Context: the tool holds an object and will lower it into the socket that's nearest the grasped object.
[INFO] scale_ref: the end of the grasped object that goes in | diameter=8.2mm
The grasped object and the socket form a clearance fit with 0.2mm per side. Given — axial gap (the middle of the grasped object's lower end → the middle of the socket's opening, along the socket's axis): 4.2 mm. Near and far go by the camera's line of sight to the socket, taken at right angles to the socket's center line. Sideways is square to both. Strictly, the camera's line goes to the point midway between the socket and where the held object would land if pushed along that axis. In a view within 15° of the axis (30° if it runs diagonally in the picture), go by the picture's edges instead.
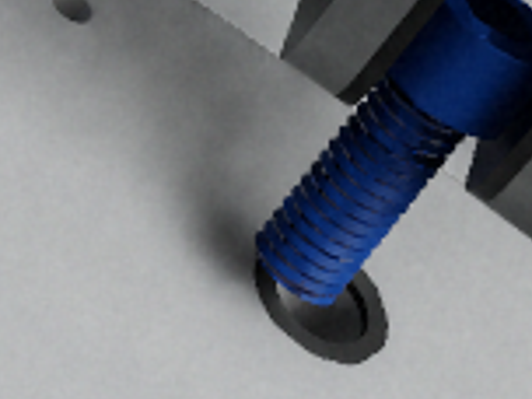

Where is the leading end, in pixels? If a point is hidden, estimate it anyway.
[293, 270]

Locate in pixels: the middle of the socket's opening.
[322, 299]

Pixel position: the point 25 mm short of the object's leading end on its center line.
[476, 40]

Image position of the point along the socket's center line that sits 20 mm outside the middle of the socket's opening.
[458, 154]

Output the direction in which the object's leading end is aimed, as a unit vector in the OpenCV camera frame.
[-0.60, 0.72, 0.36]

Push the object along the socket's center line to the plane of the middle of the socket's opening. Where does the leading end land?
[264, 300]

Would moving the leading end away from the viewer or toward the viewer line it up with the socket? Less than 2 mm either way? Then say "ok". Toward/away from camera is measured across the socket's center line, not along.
away

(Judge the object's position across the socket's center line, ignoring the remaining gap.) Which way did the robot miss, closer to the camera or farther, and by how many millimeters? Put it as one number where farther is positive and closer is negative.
-5.2 mm

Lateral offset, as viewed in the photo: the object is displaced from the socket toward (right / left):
Left

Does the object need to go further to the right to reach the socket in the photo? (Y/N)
Y

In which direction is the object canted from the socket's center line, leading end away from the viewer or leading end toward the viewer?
toward

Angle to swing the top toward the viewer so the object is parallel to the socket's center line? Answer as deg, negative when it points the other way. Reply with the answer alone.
15

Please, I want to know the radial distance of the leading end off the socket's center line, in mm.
6.2 mm
